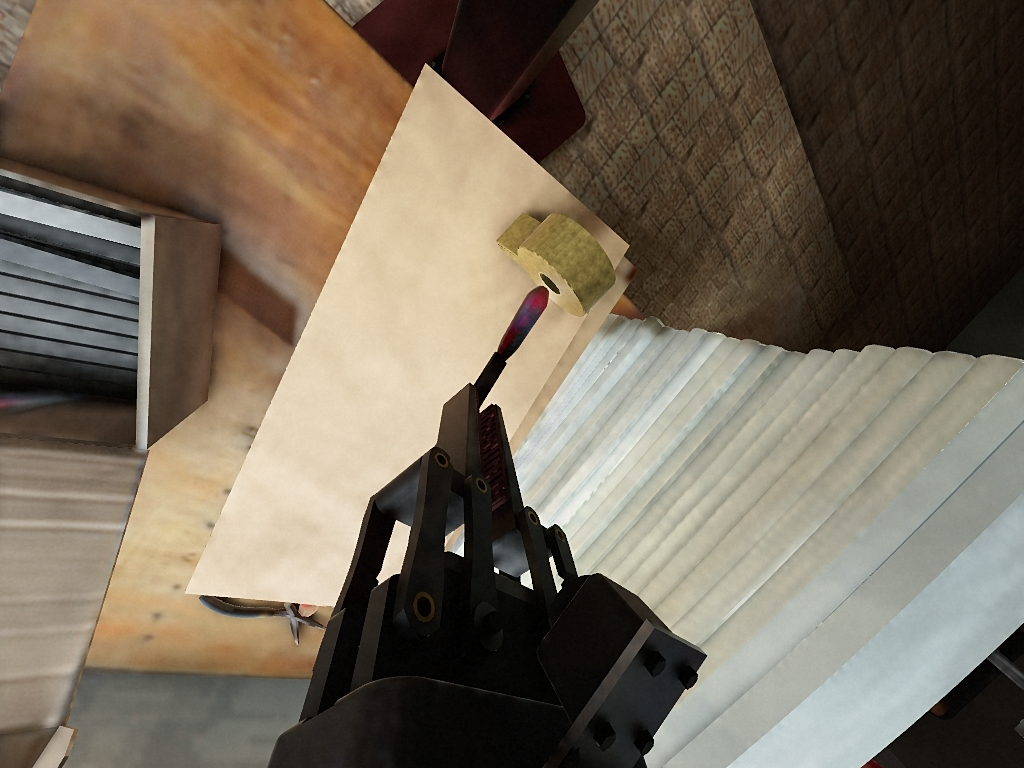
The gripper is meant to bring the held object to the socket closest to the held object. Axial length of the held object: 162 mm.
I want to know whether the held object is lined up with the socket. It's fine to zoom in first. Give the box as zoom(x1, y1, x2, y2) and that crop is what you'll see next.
zoom(470, 250, 600, 380)
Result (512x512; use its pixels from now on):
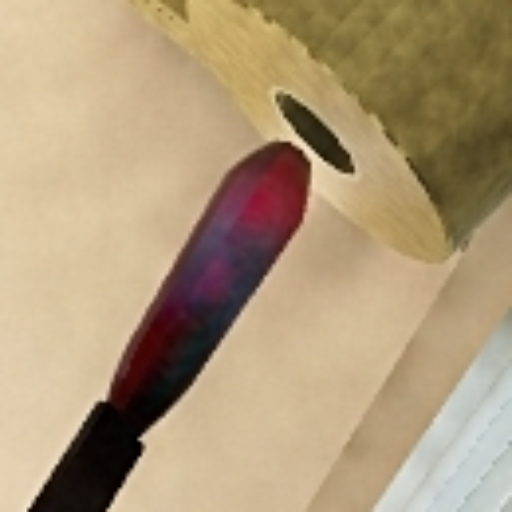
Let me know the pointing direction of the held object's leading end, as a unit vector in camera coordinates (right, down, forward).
[0.48, -0.81, 0.34]
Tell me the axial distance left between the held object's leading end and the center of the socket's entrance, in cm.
0.68
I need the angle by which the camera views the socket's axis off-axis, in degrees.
76
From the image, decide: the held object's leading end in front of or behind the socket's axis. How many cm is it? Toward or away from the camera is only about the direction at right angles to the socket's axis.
Unclear from this view: somewhere between 0.40 cm in front and 0.90 cm behind. I'd look again from closer, or from another side.
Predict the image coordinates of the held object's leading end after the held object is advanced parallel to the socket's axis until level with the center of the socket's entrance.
(313, 132)
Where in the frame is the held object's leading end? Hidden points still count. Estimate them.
(287, 160)
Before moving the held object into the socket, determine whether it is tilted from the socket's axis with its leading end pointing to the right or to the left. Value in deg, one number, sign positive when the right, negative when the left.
-10
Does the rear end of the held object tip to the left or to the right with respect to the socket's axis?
Right
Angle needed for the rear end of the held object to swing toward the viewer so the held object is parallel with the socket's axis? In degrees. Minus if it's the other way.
-24
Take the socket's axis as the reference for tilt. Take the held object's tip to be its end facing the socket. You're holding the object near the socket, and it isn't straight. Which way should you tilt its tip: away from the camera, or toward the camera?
toward
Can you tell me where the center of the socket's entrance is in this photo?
(314, 134)
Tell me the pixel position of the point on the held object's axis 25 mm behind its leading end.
(223, 262)
